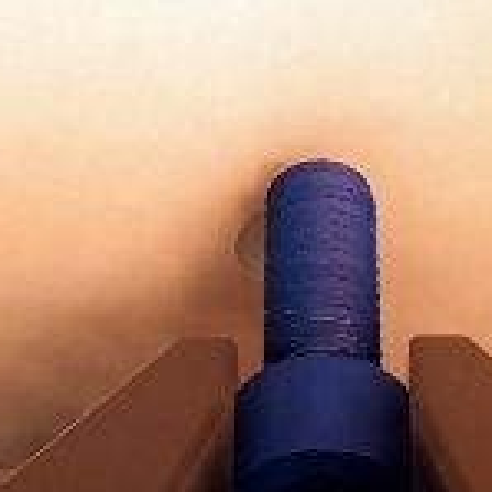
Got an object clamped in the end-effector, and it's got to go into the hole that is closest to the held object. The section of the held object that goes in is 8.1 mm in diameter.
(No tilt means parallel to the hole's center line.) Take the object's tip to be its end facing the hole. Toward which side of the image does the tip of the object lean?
Right
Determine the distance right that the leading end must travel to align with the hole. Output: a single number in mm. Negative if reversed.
-2.7
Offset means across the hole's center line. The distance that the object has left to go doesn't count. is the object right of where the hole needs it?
yes
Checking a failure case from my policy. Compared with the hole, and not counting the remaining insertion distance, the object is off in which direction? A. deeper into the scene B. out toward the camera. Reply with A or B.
B
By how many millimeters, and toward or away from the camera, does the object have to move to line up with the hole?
6.7 mm away from the camera.
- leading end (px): [320, 199]
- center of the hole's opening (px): [294, 243]
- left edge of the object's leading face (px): [265, 205]
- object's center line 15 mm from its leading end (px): [322, 351]
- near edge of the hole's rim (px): [283, 203]
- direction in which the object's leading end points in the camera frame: [0.07, -0.71, 0.70]
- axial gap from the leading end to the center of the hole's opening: 2.7 mm
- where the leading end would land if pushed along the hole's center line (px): [314, 174]
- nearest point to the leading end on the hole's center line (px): [299, 267]
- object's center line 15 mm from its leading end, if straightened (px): [358, 347]
